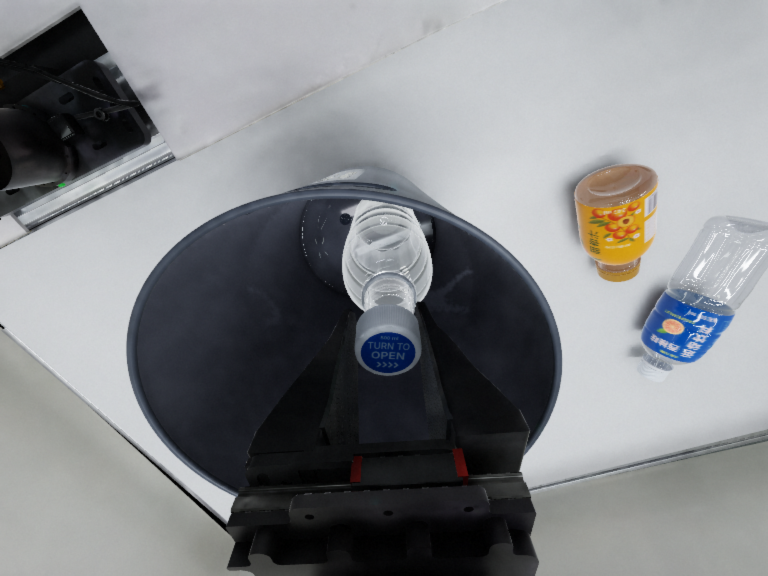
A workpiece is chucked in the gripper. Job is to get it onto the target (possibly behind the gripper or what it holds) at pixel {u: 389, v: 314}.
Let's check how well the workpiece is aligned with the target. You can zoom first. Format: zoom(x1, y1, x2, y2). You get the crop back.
zoom(310, 240, 430, 360)
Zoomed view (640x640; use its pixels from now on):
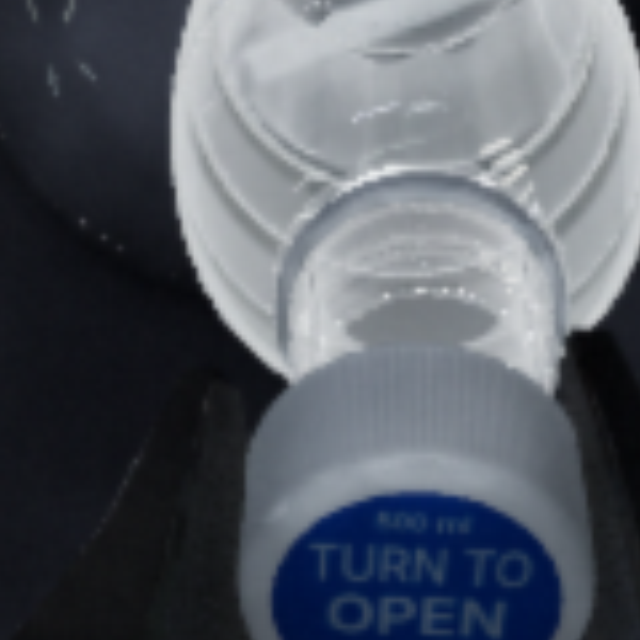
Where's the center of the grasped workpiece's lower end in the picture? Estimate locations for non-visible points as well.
(414, 480)
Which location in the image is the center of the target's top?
(425, 395)
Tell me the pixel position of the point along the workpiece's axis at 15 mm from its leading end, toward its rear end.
(416, 593)
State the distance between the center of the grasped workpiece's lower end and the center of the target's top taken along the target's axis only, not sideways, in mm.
12 mm
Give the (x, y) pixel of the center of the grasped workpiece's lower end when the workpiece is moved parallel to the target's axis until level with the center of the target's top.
(412, 408)
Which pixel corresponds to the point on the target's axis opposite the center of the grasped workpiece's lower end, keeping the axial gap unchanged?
(429, 466)
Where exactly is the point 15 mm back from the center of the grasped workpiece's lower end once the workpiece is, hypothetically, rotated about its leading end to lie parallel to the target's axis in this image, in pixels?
(418, 581)
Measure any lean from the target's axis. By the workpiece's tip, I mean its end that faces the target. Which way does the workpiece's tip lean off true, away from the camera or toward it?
Toward
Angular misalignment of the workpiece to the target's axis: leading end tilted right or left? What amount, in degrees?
Right, 1°
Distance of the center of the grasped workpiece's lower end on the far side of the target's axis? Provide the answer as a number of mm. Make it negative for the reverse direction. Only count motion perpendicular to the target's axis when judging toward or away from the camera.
+1
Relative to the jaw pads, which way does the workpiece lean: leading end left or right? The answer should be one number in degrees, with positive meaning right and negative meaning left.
0
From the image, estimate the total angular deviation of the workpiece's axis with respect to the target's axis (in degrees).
5°
